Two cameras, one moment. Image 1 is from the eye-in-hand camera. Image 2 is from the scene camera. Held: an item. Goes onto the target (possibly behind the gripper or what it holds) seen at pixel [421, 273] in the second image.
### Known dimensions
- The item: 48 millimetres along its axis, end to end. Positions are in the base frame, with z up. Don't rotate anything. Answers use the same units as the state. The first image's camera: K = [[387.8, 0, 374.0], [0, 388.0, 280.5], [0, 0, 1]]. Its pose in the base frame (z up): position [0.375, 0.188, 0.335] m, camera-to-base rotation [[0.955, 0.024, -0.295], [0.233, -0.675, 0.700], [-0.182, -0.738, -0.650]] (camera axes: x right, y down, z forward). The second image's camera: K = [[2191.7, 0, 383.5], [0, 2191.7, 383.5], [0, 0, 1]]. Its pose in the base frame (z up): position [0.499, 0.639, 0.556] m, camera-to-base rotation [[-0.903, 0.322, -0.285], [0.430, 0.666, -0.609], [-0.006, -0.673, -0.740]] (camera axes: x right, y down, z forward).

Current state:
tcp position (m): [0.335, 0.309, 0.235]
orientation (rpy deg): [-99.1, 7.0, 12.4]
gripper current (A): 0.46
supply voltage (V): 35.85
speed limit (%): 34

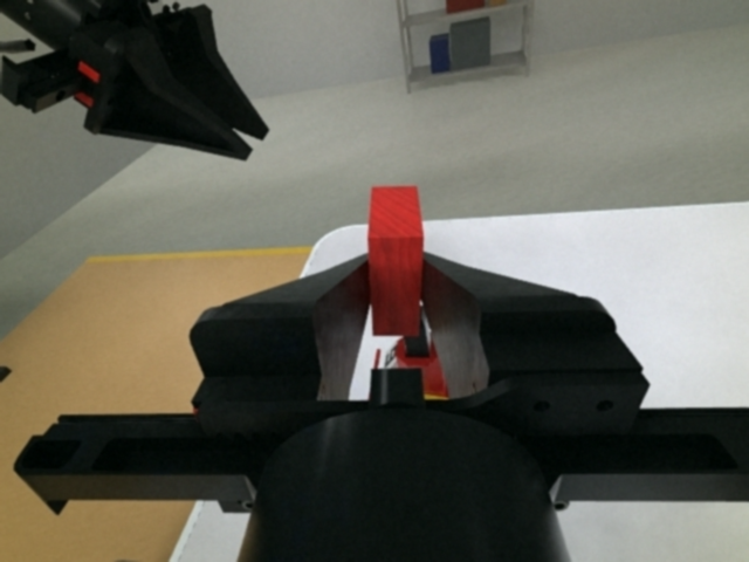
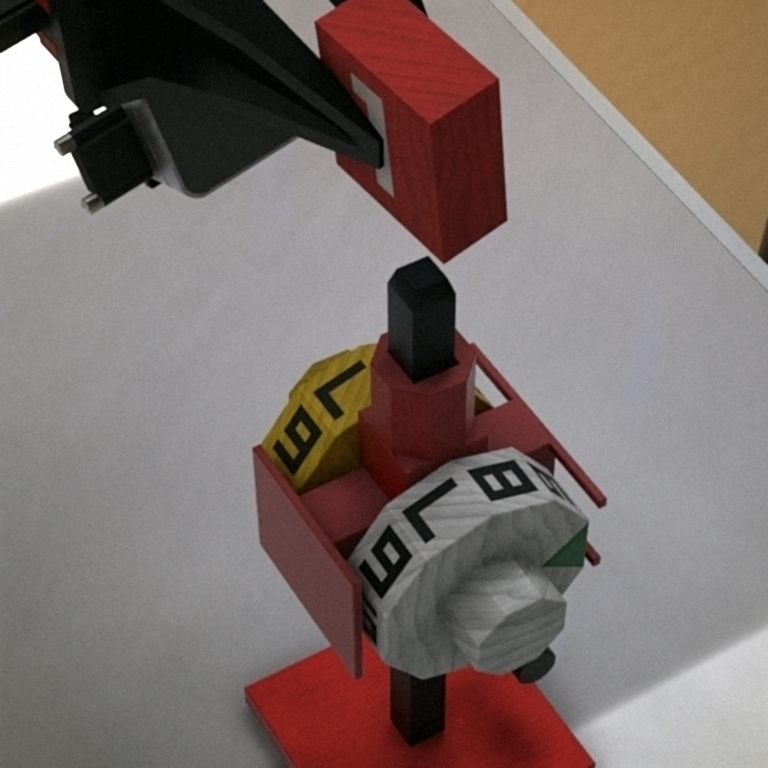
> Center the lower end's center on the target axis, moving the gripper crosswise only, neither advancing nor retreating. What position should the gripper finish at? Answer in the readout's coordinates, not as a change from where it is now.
[0.340, 0.319, 0.235]
